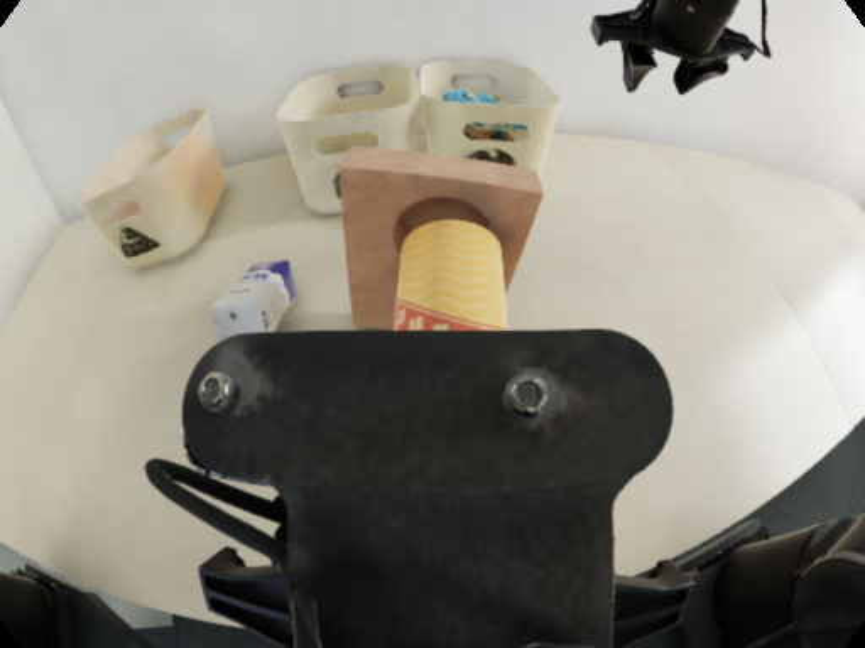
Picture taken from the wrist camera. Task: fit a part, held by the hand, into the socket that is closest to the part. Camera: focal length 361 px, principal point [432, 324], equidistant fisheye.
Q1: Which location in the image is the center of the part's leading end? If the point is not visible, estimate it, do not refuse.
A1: [451, 254]
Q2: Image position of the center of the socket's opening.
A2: [442, 238]
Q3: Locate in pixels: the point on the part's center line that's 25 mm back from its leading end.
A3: [451, 285]
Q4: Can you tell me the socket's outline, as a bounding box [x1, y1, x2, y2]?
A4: [392, 197, 492, 273]
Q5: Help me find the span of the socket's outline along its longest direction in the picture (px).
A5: 100
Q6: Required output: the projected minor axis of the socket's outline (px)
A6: 76
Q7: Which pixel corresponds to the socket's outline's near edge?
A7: [444, 196]
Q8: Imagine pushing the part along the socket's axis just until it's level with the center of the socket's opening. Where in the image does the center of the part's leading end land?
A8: [451, 245]
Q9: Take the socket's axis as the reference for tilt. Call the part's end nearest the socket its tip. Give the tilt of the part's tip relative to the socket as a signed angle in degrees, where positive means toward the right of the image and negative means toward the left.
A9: -2°
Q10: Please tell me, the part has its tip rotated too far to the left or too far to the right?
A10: Too far to the left.
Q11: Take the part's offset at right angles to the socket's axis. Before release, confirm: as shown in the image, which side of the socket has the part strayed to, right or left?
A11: Right
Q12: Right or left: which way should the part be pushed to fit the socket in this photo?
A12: It should be pushed to the left.
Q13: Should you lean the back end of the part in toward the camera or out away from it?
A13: toward
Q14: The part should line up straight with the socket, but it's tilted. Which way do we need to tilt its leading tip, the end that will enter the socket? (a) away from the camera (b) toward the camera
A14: a
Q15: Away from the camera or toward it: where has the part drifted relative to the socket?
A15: Away from it
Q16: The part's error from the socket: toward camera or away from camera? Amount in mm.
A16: Away from camera, 6.4 mm.
